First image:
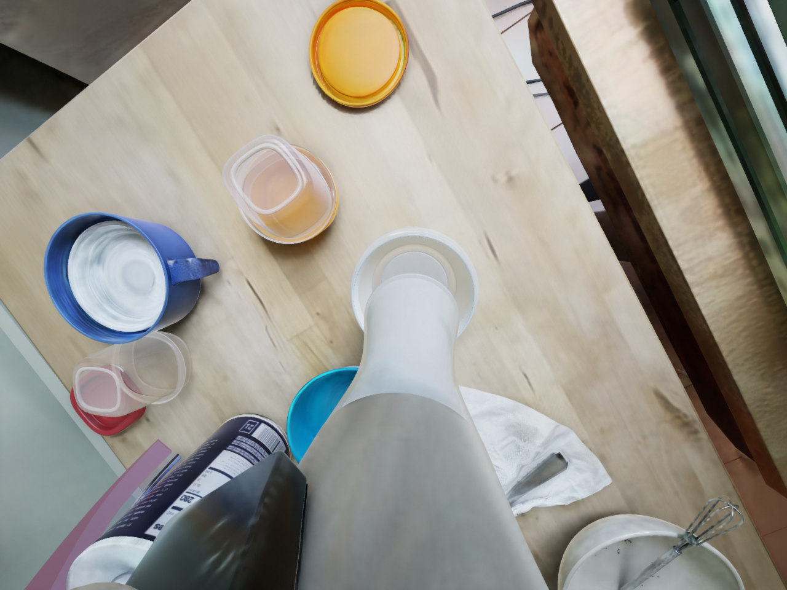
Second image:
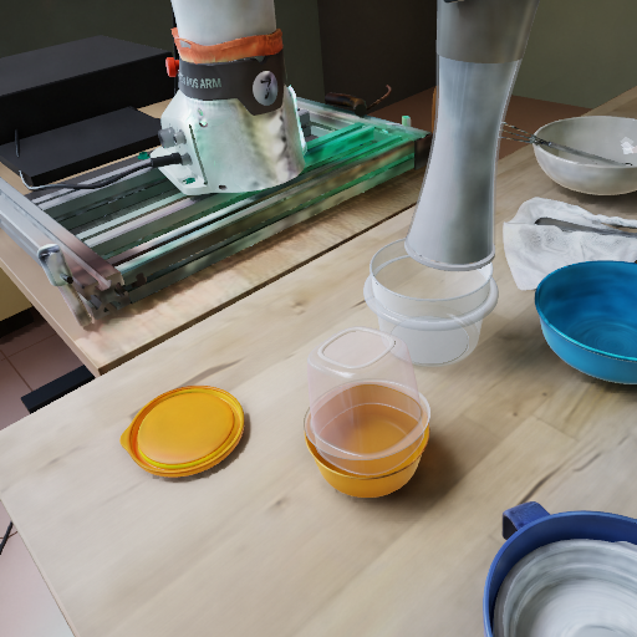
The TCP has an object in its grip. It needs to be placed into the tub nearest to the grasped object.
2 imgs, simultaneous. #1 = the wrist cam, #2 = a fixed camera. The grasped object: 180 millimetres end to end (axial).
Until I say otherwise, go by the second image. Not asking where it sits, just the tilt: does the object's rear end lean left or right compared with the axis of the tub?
right

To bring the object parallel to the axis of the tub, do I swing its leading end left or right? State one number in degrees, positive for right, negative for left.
5.1

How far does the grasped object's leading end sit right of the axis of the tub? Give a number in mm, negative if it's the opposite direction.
12.5

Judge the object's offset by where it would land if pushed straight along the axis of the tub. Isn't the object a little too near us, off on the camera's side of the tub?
No

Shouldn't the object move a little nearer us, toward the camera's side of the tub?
Yes

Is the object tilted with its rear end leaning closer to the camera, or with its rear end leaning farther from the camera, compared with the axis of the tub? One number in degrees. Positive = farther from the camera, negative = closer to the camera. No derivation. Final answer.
1.8

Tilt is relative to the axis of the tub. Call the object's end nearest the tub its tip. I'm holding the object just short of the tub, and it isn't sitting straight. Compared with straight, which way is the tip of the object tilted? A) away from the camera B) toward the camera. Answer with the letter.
B
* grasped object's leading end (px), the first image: (411, 319)
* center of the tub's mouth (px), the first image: (412, 297)
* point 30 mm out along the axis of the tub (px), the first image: (412, 305)
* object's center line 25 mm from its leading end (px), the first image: (410, 333)
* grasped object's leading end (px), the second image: (449, 248)
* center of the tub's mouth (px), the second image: (430, 265)
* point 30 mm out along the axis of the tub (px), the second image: (431, 227)
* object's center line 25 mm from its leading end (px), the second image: (454, 216)
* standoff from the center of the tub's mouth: 11.1 mm
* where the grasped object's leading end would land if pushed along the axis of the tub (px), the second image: (448, 262)
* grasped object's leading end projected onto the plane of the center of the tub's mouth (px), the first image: (411, 315)
